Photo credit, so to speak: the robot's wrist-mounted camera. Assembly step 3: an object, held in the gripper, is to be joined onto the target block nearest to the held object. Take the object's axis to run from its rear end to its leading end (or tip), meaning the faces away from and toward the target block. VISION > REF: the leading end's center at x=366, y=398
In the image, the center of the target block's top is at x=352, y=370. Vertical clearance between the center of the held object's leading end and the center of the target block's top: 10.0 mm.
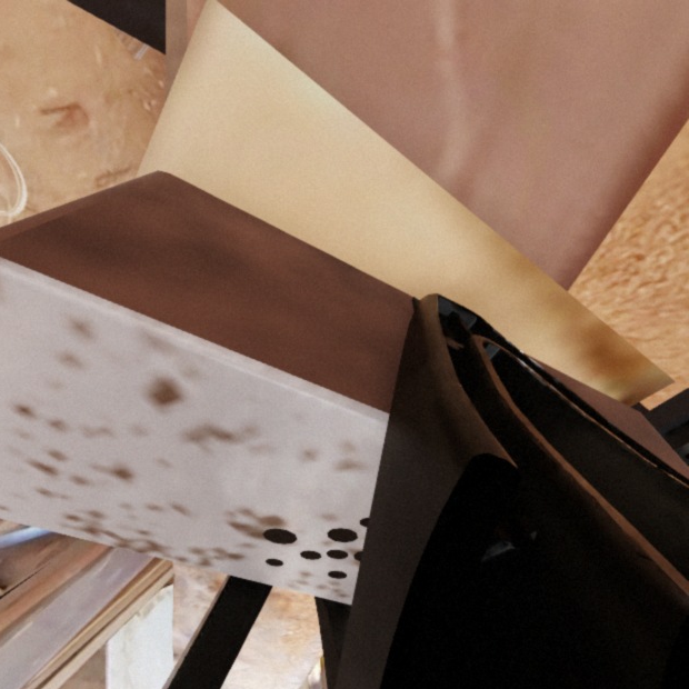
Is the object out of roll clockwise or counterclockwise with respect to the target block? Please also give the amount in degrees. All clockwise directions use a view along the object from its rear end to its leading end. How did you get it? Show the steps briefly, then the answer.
Across its leading end, its midline runs from x=111, y=292 to x=546, y=473
Matched to the target block, that would run from x=116, y=263 to x=525, y=484
So it's rolled about 7° counterclockwise
Answer: 7° counterclockwise
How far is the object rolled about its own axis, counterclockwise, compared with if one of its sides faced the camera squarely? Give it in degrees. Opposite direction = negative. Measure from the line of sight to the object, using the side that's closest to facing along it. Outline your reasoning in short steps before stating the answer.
Across its leading end, its midline runs from x=111, y=292 to x=546, y=473
Square to the camera, that would run from x=138, y=398 to x=630, y=399
So it's rolled about 31° clockwise
Answer: -31
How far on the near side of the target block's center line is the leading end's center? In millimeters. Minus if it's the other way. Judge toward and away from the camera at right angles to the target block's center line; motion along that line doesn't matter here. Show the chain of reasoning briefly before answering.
Leading end at x=366, y=398, target block at x=352, y=370
Gap along the axis ≈ 10.0 mm
Pushed straight on, it lands at x=365, y=376
Its miss has a component of 6.7 px to the far side
Scale that way ≈ 2.92 px/mm
Offset = 6.7 / 2.92 = 2.3 mm
Answer: -2.3
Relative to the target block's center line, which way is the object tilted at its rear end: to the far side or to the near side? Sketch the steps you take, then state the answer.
If it were straight, the object would be seen about 38° from end-on
It's seen about 46° from end-on
Its rear end leans 46 - 38 = 8° to the far side, so its leading end points to the near side
Answer: Far side
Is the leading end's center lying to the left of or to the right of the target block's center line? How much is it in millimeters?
3.8 mm right
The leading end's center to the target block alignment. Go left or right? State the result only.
Left
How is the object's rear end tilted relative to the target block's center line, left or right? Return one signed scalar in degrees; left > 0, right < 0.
1
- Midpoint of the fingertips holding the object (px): x=357, y=421
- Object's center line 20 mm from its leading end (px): x=367, y=466
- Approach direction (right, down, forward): [0.07, -0.51, 0.86]
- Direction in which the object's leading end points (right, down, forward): [0.07, -0.62, 0.78]
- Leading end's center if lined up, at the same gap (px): x=351, y=391
